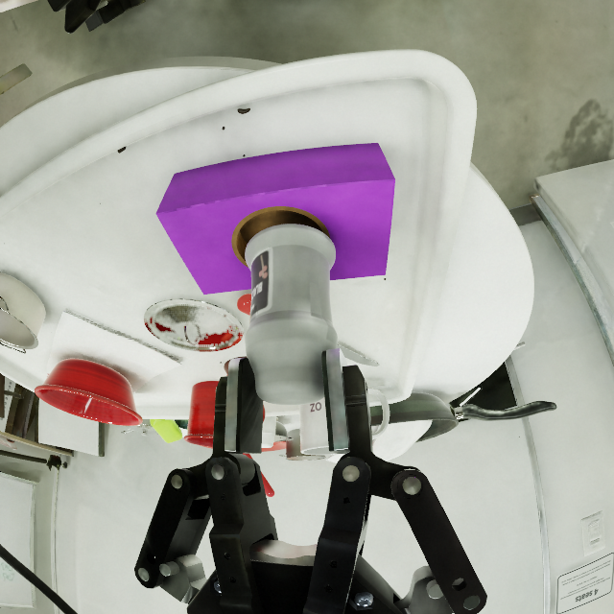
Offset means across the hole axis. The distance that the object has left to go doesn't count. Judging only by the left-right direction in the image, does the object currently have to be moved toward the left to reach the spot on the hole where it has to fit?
Yes

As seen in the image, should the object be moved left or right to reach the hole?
Left

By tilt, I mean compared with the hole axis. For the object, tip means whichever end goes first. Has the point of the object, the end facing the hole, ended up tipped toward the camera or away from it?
Toward the camera

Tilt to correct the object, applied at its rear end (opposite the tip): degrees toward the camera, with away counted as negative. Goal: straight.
5°

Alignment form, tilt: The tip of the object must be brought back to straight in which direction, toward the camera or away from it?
The tip must be brought back 5° away from the camera.
